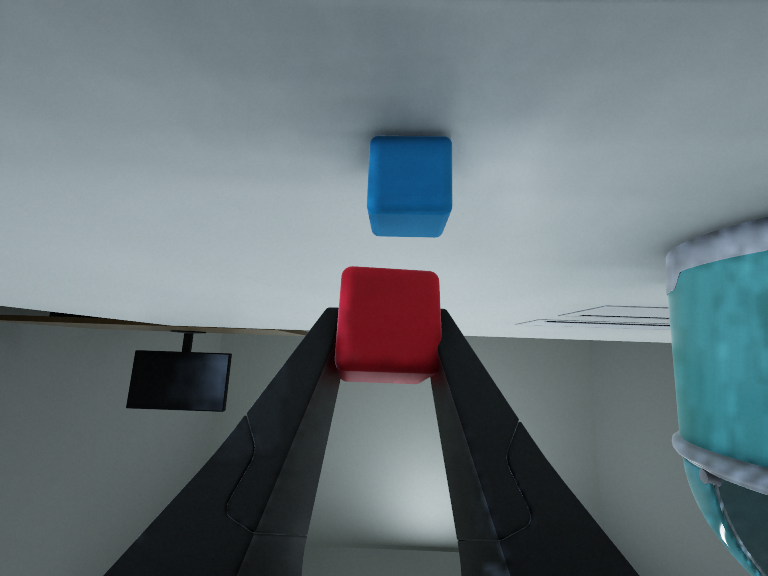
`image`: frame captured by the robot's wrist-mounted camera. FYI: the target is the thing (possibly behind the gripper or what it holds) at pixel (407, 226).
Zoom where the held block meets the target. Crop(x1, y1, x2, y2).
crop(280, 110, 620, 450)
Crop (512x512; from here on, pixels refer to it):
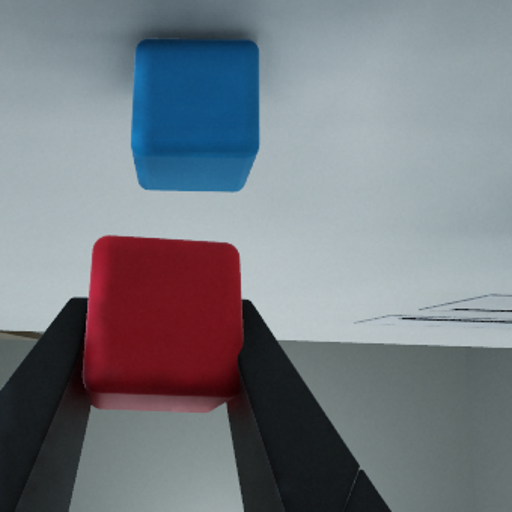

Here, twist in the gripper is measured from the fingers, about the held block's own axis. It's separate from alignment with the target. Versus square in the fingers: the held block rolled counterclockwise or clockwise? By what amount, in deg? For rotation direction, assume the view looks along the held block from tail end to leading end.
6° clockwise

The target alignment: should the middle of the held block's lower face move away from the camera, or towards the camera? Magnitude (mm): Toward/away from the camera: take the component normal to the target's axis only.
14 mm away

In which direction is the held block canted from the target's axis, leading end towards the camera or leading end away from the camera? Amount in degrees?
12° away

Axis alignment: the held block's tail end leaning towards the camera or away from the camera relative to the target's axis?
towards

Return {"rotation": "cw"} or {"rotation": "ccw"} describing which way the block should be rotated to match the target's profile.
{"rotation": "ccw"}

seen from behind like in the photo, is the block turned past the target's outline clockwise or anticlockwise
clockwise

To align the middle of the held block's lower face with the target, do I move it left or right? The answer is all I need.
right

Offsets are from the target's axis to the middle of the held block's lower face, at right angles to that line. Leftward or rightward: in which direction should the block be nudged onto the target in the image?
Rightward

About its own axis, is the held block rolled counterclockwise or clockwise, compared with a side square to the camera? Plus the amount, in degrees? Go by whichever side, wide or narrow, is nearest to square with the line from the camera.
5° clockwise

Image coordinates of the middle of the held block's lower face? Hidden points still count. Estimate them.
(161,263)

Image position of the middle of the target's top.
(192,175)

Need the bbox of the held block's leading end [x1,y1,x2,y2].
[95, 229, 240, 289]

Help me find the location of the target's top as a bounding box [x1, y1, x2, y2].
[131, 152, 258, 194]

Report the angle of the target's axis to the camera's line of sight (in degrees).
69

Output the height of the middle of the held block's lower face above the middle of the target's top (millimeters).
23

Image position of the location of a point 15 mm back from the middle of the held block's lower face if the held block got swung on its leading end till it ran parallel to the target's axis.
(158,342)

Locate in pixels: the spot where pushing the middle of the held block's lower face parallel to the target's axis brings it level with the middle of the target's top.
(165,150)
